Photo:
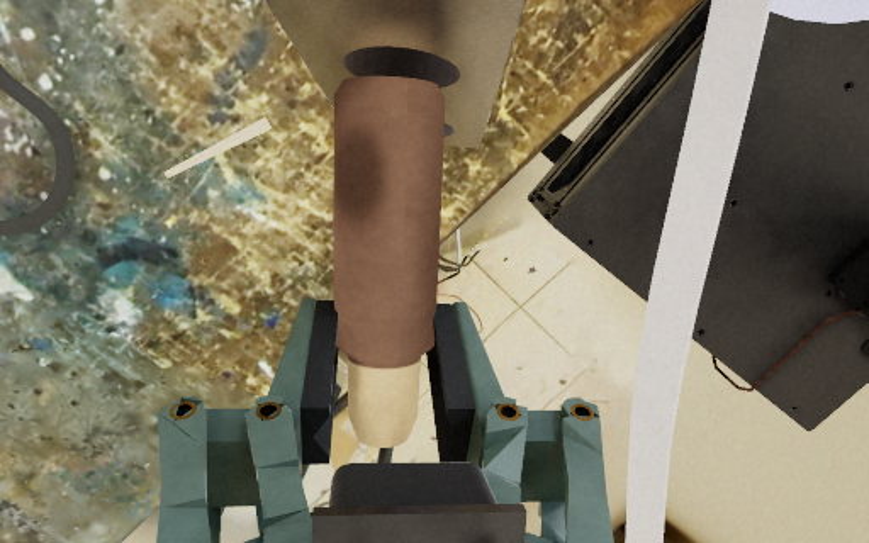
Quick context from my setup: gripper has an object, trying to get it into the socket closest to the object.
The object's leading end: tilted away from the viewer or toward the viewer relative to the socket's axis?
toward
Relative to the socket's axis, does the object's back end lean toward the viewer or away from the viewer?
away
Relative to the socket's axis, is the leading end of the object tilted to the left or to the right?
left
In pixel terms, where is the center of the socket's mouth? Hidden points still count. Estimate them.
[402, 70]
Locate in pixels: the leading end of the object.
[390, 83]
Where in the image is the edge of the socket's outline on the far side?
[399, 88]
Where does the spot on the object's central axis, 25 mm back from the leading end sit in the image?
[388, 164]
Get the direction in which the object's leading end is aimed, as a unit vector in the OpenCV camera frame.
[0.03, -0.99, -0.17]
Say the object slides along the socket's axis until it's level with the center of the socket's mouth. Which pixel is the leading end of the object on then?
[391, 68]
